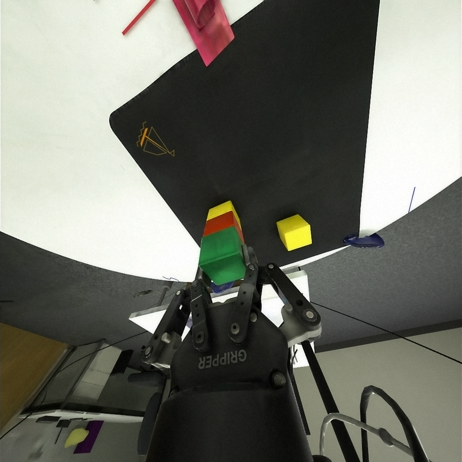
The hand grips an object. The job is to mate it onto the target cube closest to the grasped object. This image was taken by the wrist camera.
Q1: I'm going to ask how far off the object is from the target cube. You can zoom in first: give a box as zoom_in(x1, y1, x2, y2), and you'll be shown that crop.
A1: zoom_in(190, 190, 290, 290)
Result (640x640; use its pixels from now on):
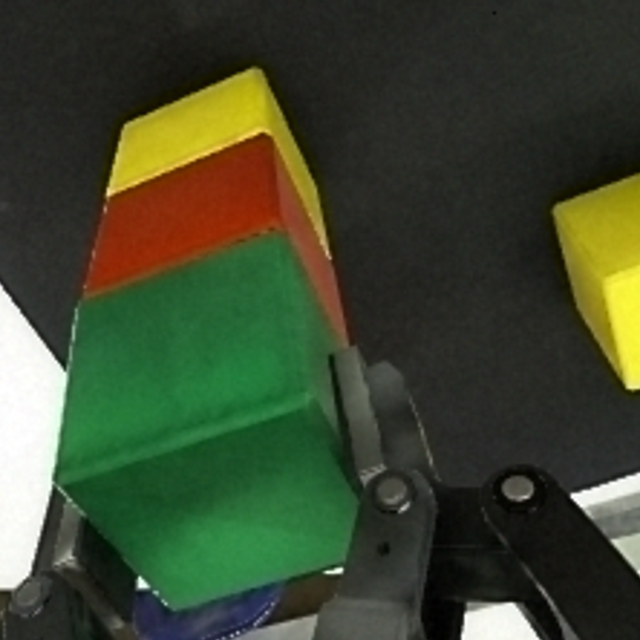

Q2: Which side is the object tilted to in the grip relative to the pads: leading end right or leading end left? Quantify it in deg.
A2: 1° right

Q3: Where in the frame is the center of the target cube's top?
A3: (222,338)

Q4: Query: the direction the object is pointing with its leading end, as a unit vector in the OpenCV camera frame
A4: [-0.07, -0.61, 0.79]

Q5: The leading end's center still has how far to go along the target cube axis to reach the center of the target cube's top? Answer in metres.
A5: 0.003 m

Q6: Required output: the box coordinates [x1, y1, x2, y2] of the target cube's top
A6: [80, 220, 353, 439]

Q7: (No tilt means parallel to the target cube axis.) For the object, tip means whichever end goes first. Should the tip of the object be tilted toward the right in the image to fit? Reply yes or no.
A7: yes

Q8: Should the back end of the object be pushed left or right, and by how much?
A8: Left, 2°

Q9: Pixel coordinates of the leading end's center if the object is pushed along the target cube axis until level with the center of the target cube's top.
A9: (221,329)

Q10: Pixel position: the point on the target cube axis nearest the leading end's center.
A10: (222,346)

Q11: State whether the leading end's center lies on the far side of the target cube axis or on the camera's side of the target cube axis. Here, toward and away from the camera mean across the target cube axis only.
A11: camera's side

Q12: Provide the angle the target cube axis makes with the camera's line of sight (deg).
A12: 37

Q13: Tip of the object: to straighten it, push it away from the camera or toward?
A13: Away

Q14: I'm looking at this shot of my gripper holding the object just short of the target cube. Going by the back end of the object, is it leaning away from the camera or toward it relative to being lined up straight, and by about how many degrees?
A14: Away from the camera, 6°

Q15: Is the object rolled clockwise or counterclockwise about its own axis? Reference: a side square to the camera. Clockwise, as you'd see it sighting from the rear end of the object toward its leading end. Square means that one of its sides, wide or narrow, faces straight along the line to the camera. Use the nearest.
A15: counterclockwise

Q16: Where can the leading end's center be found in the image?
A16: (221,337)

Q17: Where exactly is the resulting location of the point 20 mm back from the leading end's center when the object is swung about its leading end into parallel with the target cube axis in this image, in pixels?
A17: (221,394)
